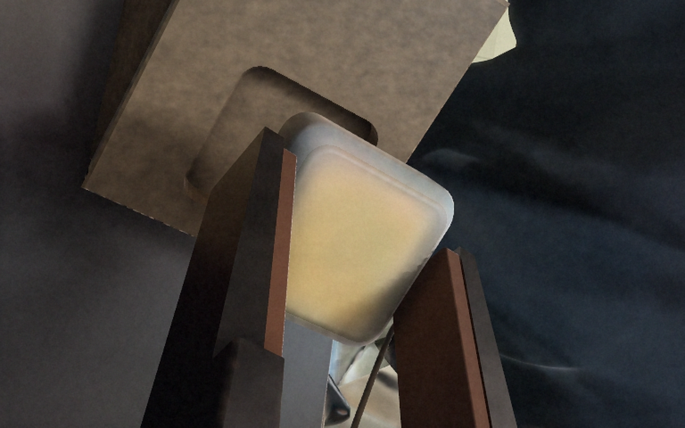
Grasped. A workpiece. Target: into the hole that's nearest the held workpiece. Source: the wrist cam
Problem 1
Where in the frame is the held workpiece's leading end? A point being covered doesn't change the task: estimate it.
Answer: (326, 223)
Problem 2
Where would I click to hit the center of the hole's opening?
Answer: (281, 161)
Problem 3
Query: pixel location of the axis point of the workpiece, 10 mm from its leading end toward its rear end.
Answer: (340, 242)
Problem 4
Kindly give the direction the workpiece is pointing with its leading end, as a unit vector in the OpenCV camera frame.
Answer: [-0.27, -0.31, 0.91]
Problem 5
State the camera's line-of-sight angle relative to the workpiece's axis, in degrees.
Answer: 24.2°
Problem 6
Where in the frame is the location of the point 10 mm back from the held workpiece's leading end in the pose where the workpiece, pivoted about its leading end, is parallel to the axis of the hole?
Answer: (334, 249)
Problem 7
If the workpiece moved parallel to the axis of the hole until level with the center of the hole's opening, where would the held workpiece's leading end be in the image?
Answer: (303, 154)
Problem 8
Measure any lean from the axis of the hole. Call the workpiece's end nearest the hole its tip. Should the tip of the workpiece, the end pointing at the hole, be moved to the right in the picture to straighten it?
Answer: Yes
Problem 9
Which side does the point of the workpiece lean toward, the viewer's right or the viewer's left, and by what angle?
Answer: The viewer's left, 7.9°
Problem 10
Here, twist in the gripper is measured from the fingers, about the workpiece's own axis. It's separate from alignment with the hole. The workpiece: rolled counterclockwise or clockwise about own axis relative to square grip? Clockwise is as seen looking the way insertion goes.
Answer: Counterclockwise
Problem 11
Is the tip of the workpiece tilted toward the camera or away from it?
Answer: away
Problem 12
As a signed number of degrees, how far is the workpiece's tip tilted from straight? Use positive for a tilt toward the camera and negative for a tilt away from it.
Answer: -4.8°
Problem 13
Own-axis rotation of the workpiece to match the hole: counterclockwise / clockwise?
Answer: Counterclockwise
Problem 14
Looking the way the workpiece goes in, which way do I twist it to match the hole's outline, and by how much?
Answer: Counterclockwise, 2.2°
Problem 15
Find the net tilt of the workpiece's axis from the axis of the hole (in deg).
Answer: 9.2°
